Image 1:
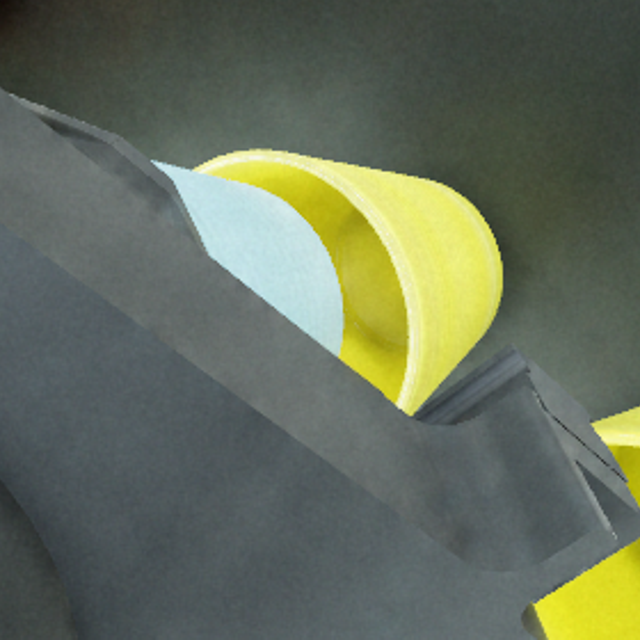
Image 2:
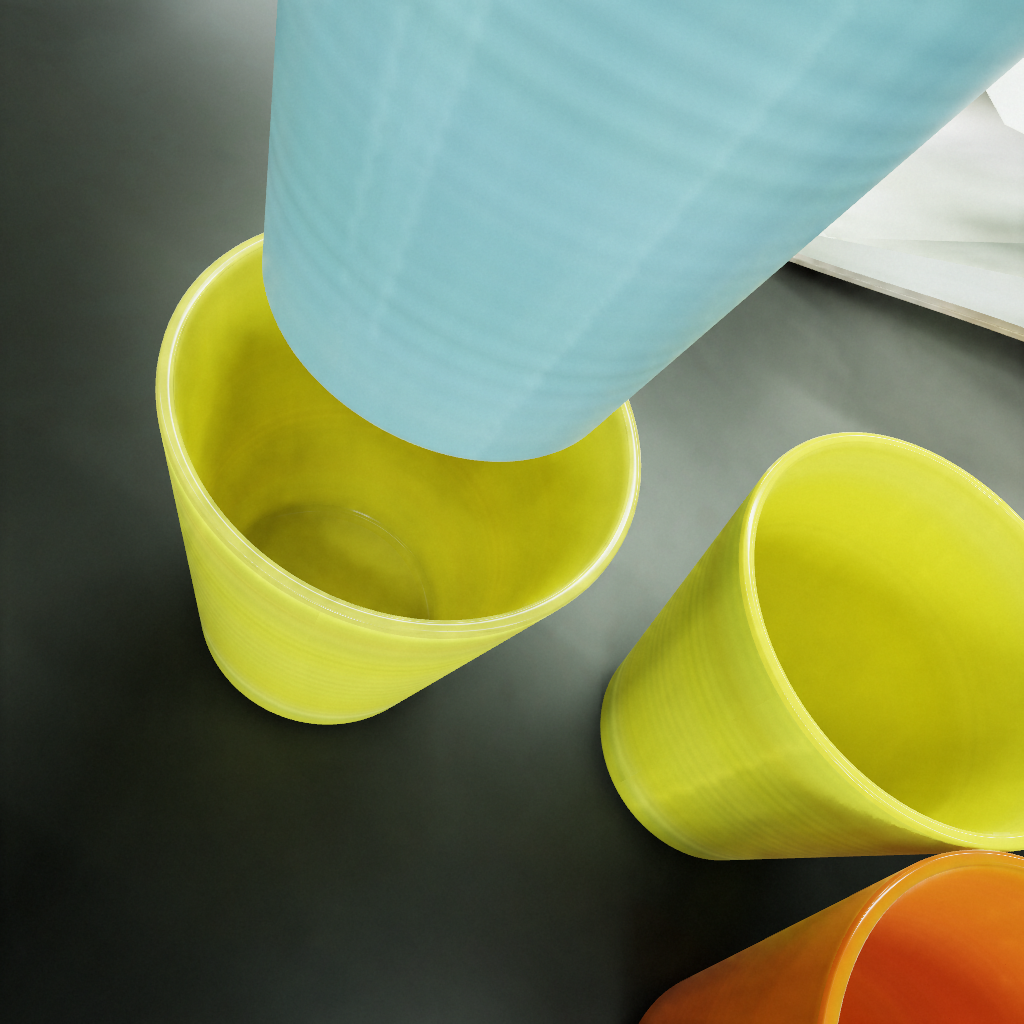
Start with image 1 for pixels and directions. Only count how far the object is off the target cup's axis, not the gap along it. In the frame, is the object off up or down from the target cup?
up
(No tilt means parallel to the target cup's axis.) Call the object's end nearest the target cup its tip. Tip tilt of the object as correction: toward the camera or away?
As correction, the tip should be tilted 5° toward the camera.
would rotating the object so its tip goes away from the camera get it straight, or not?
no
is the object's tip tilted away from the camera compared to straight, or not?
yes
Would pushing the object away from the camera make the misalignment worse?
No
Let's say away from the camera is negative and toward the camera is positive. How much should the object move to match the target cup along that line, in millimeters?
-3.5 mm
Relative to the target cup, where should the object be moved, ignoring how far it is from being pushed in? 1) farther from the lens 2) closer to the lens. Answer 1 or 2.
1
